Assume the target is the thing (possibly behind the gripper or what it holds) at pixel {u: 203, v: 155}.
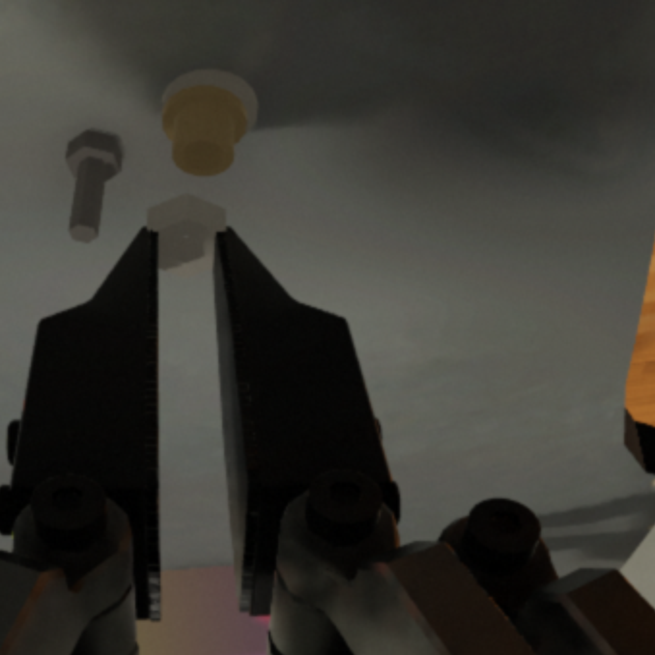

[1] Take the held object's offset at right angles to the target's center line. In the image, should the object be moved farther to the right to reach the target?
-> Yes
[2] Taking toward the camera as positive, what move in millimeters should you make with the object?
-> -2 mm
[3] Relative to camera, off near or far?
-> Near
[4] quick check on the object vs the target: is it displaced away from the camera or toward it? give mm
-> toward the camera, 2 mm
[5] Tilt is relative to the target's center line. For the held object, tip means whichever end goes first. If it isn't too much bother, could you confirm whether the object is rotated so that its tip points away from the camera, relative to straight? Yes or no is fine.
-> Yes
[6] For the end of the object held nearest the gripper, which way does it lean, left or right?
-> right
